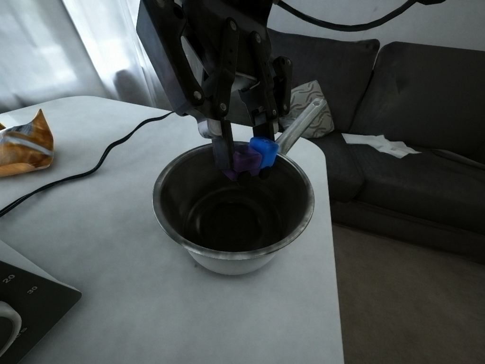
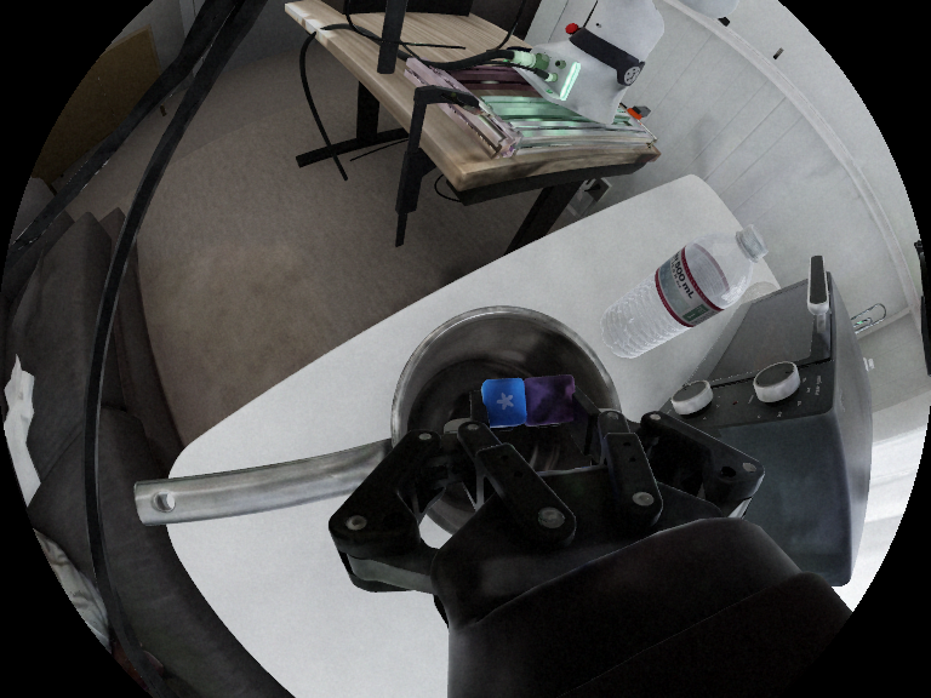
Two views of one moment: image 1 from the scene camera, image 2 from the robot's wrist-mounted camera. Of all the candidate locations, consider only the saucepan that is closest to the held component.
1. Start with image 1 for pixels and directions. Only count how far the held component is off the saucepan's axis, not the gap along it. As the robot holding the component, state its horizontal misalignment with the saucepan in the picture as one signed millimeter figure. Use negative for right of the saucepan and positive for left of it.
-9.9 mm
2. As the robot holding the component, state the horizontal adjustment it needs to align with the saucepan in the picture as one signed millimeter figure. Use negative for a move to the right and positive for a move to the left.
+9.9 mm
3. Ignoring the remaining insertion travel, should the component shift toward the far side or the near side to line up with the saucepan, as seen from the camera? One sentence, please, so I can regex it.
It should shift toward the far side.
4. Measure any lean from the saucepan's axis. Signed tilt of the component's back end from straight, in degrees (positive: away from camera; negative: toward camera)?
+11°
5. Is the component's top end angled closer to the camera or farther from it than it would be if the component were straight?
It's angled farther from the camera.
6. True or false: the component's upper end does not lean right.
false
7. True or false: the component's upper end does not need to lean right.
true
